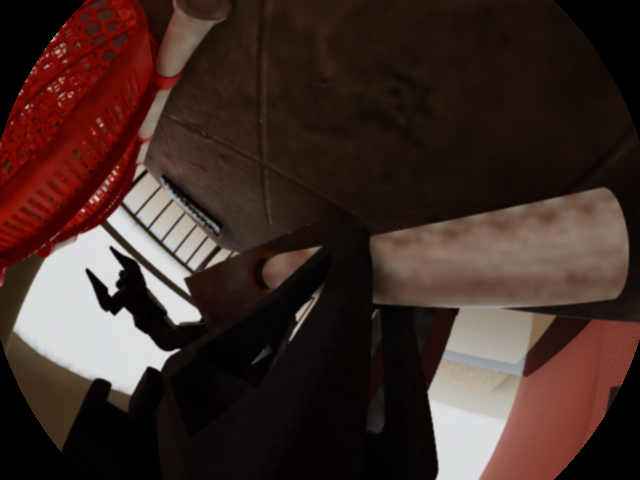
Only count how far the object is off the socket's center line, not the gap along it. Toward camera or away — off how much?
2 mm away from the camera.
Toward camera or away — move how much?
2 mm toward the camera.
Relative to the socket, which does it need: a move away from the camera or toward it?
toward
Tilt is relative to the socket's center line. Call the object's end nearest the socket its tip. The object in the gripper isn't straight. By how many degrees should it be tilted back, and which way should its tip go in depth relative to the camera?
5.4°, tip away from the camera
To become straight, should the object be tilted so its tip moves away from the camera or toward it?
It should be tilted so its tip moves away from the camera.
